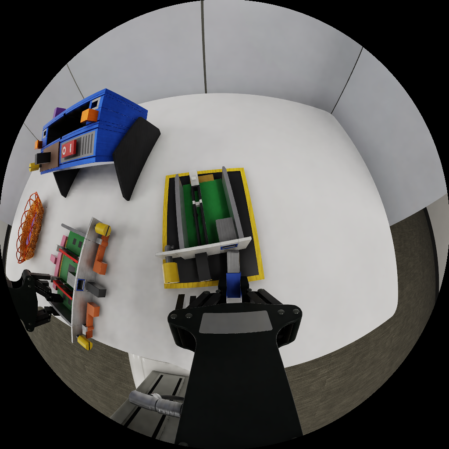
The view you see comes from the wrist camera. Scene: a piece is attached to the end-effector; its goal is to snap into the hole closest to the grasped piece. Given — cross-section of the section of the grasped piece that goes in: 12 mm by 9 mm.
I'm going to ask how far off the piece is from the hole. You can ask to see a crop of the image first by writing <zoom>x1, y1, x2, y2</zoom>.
<zoom>180, 200, 280, 300</zoom>
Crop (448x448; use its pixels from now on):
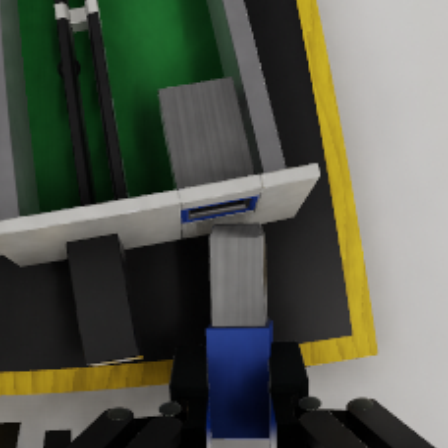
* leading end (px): x=237, y=223
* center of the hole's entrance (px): x=219, y=210
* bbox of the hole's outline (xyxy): [189, 198, 251, 221]
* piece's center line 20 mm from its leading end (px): x=239, y=310
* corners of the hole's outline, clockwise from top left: x=189, y=210, x=251, y=198, x=247, y=209, x=189, y=221
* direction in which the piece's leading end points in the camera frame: [-0.03, -0.99, 0.15]
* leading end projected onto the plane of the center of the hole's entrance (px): x=234, y=212

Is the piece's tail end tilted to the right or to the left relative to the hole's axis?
left

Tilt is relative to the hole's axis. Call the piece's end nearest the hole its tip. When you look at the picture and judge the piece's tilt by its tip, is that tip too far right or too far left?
The tip is too far right.

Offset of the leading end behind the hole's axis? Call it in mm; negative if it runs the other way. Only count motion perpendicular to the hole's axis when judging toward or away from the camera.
6.1

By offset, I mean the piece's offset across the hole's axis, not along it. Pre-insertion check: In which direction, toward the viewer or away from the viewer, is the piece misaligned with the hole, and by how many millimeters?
Away from the viewer, 6.1 mm

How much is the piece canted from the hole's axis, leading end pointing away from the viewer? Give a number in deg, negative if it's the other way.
-12.2

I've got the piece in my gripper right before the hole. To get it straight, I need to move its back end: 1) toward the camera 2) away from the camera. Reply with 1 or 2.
1

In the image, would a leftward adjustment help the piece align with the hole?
Yes

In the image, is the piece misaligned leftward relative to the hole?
No

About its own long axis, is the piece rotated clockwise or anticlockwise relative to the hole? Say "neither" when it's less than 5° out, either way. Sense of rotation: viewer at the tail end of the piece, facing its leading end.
anticlockwise
